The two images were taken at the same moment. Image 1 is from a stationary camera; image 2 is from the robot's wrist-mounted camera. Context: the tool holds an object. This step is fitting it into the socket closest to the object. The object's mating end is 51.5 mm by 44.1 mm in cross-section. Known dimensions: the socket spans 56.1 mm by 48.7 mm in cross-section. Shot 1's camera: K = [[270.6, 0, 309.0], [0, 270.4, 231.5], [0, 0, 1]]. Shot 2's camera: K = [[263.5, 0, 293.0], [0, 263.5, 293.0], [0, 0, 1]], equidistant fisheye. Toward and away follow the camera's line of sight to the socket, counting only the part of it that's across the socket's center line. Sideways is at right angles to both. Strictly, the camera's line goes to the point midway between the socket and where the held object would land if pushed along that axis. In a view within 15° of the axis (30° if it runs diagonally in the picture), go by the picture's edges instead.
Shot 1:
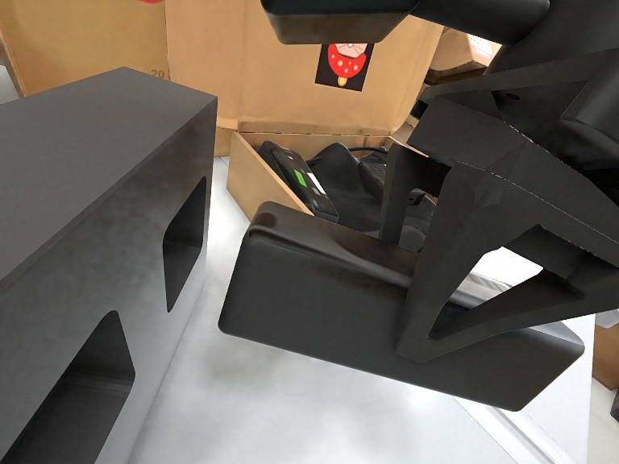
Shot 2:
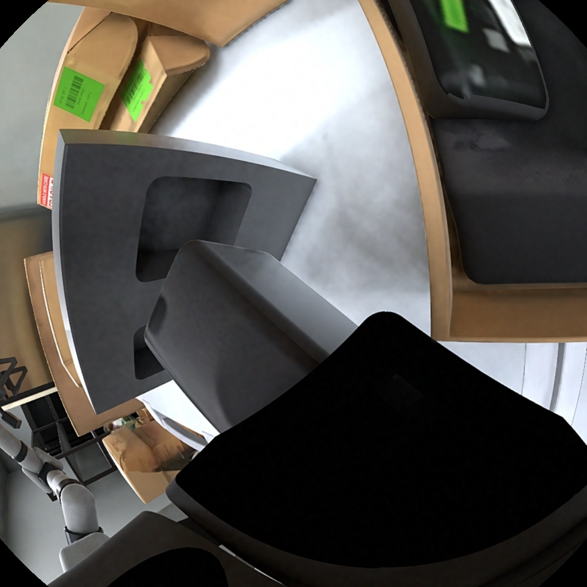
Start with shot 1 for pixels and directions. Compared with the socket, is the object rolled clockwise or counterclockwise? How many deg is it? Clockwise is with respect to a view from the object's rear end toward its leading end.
clockwise, 15.3°
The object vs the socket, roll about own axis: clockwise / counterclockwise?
clockwise
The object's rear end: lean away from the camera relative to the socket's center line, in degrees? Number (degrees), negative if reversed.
+0.7
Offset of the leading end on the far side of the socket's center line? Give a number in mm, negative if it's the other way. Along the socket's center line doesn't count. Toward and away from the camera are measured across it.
-15.0
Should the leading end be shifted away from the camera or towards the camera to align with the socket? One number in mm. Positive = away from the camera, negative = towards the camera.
+15.0
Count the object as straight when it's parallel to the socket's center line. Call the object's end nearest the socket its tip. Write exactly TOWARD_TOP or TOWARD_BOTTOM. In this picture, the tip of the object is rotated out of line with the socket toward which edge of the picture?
TOWARD_TOP
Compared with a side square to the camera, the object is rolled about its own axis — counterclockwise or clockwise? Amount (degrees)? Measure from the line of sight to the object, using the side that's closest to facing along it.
counterclockwise, 33.6°
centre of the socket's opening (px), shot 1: (187, 243)
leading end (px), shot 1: (239, 260)
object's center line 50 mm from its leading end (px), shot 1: (341, 291)
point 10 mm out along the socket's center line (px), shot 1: (208, 248)
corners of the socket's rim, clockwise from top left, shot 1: (207, 170), (202, 248), (167, 317), (161, 235)
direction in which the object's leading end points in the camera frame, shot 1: [-0.94, -0.31, -0.15]
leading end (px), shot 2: (205, 289)
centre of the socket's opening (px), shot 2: (195, 229)
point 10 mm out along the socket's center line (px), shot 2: (207, 240)
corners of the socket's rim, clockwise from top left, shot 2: (149, 175), (255, 184), (227, 265), (134, 285)
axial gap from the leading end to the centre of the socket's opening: 27.0 mm
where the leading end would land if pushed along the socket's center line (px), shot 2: (172, 254)
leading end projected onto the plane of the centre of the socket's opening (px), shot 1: (177, 246)
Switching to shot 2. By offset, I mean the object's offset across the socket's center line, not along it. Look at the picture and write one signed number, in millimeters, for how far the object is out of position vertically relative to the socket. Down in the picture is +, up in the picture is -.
+15.2 mm
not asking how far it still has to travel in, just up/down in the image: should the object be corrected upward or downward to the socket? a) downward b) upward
b
